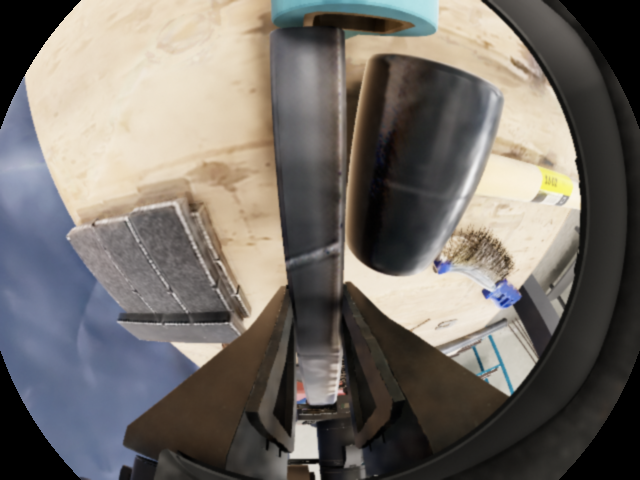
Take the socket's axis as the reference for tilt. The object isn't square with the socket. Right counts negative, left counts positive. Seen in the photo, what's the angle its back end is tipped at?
-2°
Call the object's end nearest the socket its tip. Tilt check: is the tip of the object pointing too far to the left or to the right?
left
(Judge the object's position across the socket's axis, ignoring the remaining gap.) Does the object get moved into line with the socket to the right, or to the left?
right
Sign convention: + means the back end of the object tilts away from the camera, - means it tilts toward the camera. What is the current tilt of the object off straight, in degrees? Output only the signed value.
-11
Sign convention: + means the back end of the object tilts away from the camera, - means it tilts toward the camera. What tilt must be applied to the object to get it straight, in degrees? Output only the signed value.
+11
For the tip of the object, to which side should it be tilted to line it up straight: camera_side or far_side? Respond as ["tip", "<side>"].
["tip", "camera_side"]
